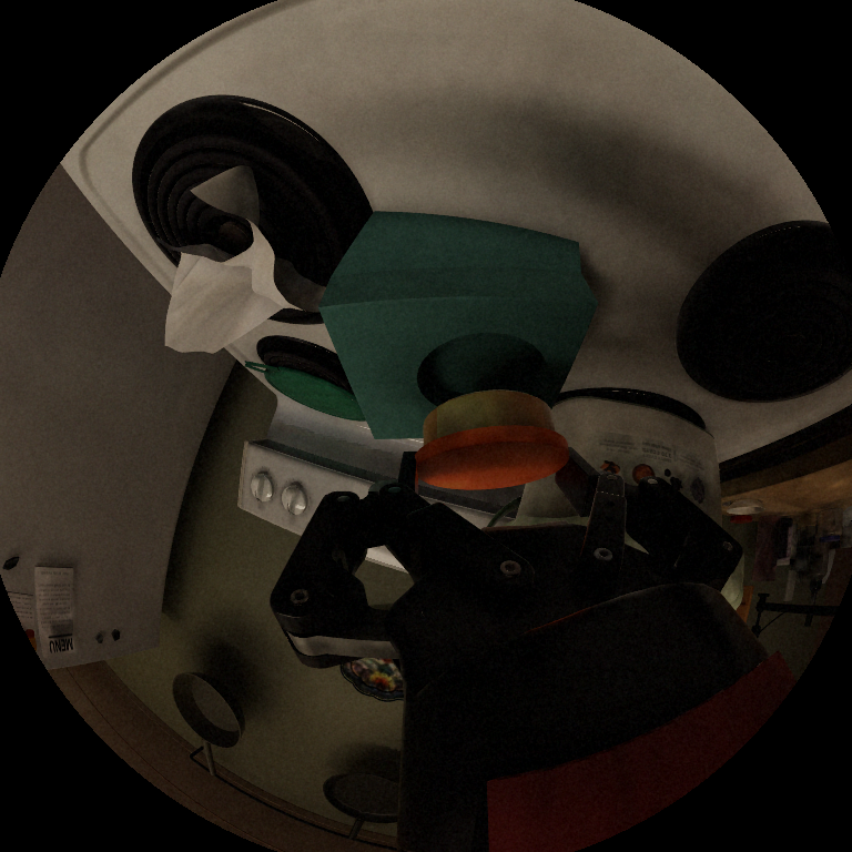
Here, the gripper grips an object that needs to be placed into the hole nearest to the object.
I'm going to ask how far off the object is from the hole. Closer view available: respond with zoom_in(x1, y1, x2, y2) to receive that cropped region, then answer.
zoom_in(370, 250, 610, 490)
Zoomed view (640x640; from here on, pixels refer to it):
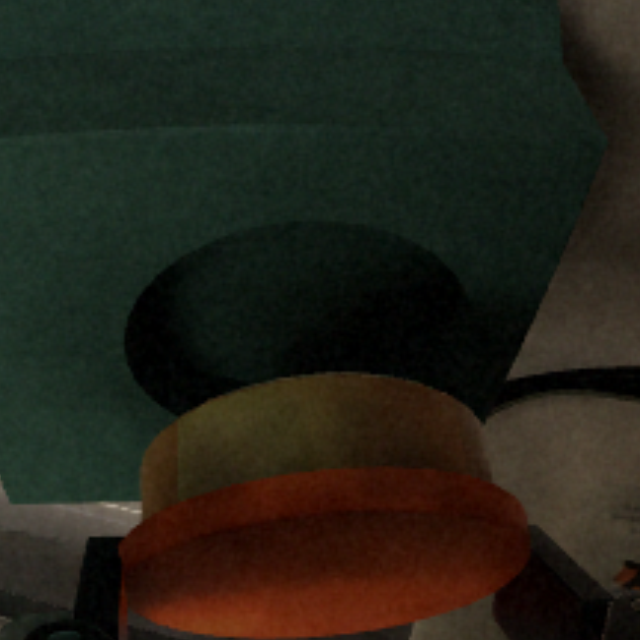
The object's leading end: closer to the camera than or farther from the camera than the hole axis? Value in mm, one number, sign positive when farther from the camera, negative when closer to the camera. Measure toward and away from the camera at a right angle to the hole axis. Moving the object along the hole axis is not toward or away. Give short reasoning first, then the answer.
Leading end at [312, 458], hole at [299, 348]
Gap along the axis ≈ 20.2 mm
Pushed straight in, it lands at [304, 376]
Its miss has a component of 28.6 px farther from the camera
Scale that way ≈ 2.86 px/mm
Offset = 28.6 / 2.86 = 10.0 mm
=> 10.0
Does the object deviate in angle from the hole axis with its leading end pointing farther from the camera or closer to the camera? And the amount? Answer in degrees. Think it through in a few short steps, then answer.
Leading end at [312, 458]
20 mm back along its center line: [322, 552]
If it were straight, that would be at [321, 549]
The difference has a component of 3.3 px farther from the camera
At about 2.1 px/mm, that's 3.3 / 2.1 = 1.6 mm
Its rear end leans asin(1.6 / 20) = 5° that way, so its leading end points closer to the camera
=> Closer, 5 deg
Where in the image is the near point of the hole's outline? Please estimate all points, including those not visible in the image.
[283, 222]
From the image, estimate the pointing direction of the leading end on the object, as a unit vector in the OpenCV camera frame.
[-0.01, -0.90, 0.43]
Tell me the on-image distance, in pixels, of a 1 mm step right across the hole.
4.9
